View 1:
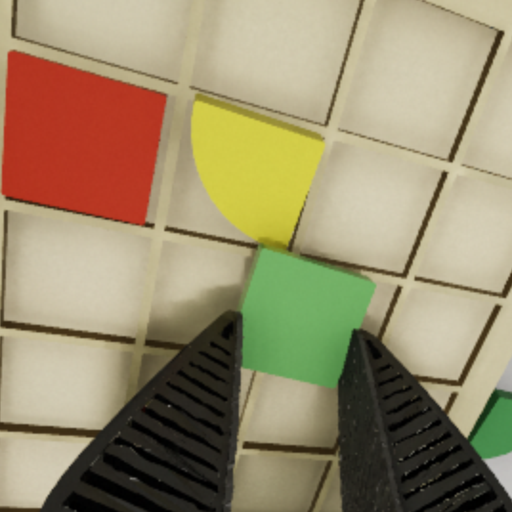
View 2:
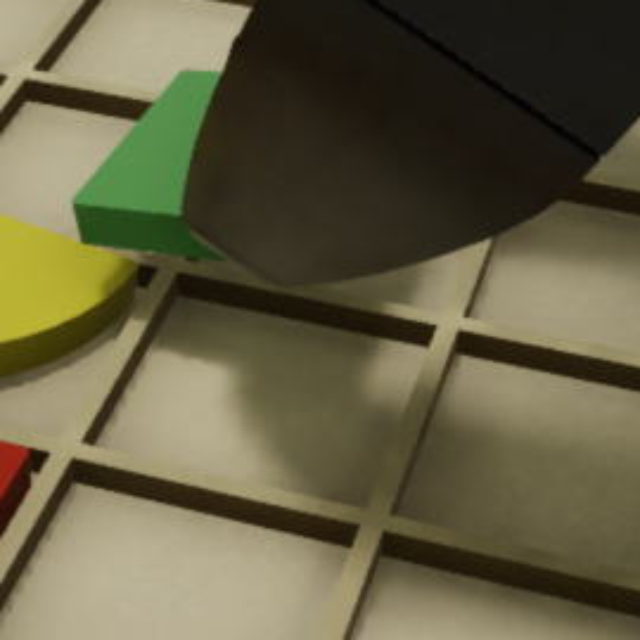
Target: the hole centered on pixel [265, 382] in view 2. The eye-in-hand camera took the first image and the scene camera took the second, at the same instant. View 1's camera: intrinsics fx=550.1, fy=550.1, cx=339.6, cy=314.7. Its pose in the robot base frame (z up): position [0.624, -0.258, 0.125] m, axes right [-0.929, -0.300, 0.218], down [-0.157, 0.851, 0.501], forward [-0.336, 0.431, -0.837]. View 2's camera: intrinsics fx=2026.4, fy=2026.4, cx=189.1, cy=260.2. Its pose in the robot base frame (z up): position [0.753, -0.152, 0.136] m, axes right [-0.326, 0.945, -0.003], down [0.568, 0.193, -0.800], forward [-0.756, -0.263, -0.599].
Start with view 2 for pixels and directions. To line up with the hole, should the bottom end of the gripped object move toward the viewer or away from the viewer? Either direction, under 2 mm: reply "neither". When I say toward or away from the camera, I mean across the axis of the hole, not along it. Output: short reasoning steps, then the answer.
View 2: leading end at [251, 184], hole at [265, 382]
View 1: leading end at [297, 315], hole at [215, 305]
Let g be the gap along the axis, d the offset away from view 2's camera, and s the offset to the right in view 2
s ≈ -1.8 mm
In view 2 it looks 19.9 mm out along the axis: 0.76 g + 0.65 d = 19.9
In view 1 it looks 17.7 mm across the axis (right is positive): 1.0 d + 0.04 s = 17.7
Solving: g = 11.0 mm, d = 17.8 mm
Answer: Toward
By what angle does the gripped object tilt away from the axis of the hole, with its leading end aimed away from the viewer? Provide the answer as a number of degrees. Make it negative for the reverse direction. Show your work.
If it were straight, the gripped object would be seen about 55° from end-on
It's seen about 58° from end-on
Its tail end leans 58 - 55 = 3° away from the viewer, so its leading end points toward the viewer
Answer: -3
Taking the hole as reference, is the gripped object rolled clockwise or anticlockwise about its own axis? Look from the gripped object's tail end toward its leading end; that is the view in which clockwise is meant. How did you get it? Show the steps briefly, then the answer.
Across its leading end, its midline runs from [136, 172] to [373, 196]
Matched to the hole, that would run from [131, 179] to [377, 189]
So it's rolled about 6° clockwise
Answer: Clockwise
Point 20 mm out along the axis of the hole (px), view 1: [217, 352]
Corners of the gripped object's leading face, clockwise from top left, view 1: [259, 242], [370, 277], [329, 379], [221, 354]
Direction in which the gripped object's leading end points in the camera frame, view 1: [-0.26, -0.34, 0.90]
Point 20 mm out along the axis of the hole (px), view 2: [269, 214]
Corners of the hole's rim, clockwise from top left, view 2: [177, 270], [440, 325], [367, 510], [77, 443]
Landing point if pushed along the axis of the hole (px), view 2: [250, 271]
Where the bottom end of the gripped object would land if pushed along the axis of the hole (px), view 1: [290, 292]
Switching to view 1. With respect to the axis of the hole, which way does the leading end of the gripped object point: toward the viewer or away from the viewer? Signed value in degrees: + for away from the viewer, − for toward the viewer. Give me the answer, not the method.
9
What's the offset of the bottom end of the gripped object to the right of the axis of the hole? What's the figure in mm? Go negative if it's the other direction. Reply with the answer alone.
17.9
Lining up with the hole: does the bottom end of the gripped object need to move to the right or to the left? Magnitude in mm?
17.9 mm left
